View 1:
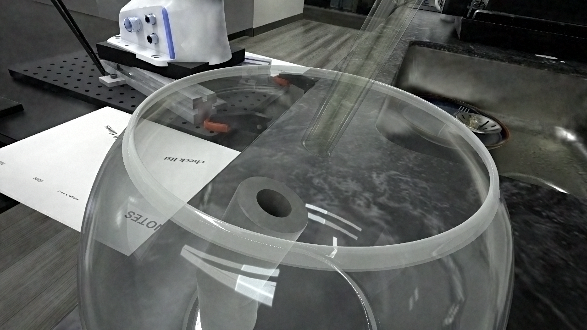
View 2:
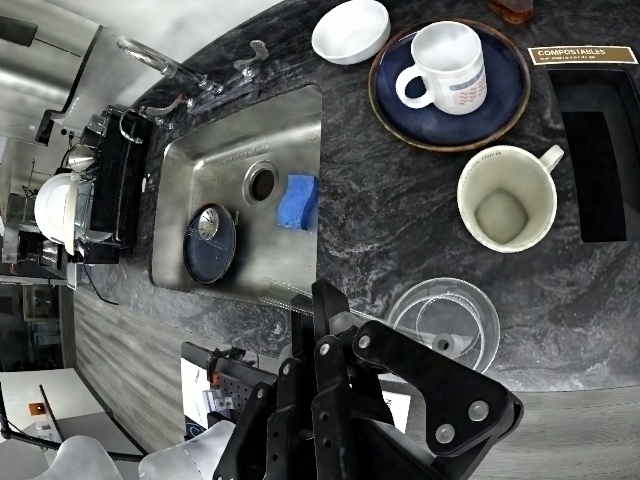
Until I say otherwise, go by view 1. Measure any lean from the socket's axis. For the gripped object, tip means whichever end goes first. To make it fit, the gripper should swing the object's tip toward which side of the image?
Left

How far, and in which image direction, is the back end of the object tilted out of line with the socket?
2° to the left

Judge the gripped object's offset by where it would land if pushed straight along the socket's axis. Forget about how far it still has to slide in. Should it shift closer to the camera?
Yes

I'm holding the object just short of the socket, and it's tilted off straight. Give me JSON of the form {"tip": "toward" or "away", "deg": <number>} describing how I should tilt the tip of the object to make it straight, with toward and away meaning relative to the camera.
{"tip": "away", "deg": 2}

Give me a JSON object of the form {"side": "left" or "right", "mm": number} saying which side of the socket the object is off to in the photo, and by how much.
{"side": "right", "mm": 1.8}

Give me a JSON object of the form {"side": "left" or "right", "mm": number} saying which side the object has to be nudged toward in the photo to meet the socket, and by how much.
{"side": "left", "mm": 1.8}

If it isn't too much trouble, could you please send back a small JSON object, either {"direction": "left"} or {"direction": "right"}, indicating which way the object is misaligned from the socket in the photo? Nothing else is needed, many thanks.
{"direction": "right"}
